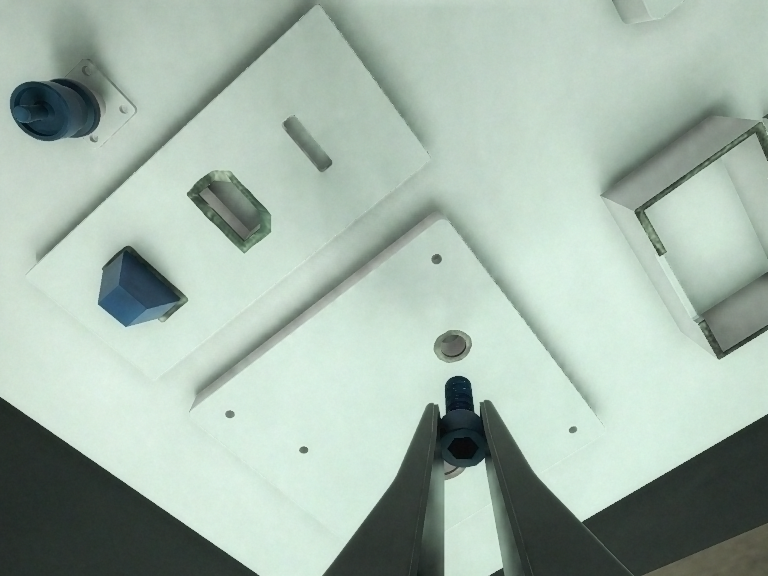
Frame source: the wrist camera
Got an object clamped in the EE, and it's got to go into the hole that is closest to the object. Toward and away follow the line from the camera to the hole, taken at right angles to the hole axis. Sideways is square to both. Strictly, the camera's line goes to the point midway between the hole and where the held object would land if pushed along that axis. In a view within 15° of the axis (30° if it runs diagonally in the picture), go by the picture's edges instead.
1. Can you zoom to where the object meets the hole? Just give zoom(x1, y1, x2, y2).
zoom(380, 290, 560, 470)
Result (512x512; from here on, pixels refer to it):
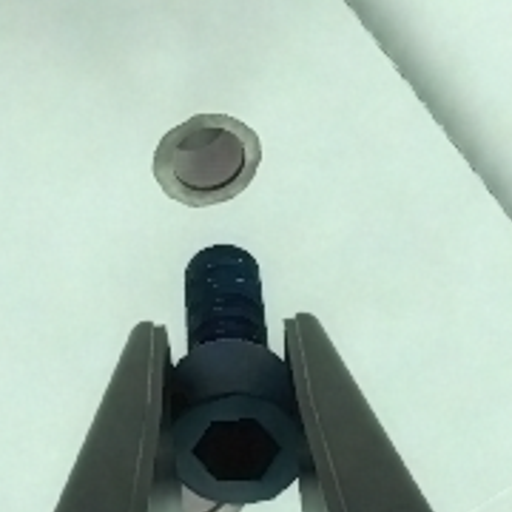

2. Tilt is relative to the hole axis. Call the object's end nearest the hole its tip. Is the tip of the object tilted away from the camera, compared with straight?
Yes

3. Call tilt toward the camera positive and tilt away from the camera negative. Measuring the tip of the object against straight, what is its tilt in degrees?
-6°

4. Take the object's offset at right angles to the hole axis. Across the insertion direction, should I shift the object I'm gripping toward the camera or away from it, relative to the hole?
I should shift it toward the camera.

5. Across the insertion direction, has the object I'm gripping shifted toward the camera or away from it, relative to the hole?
It has shifted away from the camera.

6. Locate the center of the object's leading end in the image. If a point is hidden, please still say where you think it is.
(222, 273)

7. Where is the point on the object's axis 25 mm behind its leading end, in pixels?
(233, 426)

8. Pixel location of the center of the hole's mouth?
(208, 159)

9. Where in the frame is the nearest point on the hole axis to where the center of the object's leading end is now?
(248, 255)

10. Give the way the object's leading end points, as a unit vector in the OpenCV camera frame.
[0.10, -0.37, 0.93]

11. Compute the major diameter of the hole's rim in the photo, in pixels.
74 px

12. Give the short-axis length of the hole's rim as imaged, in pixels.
63 px

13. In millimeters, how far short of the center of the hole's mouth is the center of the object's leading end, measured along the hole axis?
20.1 mm

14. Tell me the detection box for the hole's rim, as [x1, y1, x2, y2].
[172, 127, 245, 191]

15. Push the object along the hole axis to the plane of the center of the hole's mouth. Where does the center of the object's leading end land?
(185, 176)

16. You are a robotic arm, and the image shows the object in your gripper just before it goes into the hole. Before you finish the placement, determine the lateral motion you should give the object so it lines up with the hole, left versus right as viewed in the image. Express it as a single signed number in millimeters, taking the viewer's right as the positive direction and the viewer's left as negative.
+3.4 mm

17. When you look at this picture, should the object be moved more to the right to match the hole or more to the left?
right

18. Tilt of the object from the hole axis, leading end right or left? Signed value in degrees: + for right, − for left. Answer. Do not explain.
9
